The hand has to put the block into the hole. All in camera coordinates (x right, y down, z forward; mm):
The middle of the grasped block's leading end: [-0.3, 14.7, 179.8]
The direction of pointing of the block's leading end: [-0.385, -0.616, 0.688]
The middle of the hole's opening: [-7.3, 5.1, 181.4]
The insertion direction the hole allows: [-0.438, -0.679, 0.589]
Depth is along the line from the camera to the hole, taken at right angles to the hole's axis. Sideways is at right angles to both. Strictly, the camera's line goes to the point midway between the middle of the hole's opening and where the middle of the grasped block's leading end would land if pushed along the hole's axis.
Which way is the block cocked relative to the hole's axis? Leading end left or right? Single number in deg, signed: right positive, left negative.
1
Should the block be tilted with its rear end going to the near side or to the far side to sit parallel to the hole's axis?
Far side
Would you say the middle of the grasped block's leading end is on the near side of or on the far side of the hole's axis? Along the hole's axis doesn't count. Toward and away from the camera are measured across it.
Far side
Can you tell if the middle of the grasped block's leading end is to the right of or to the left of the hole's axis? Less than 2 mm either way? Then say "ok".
ok
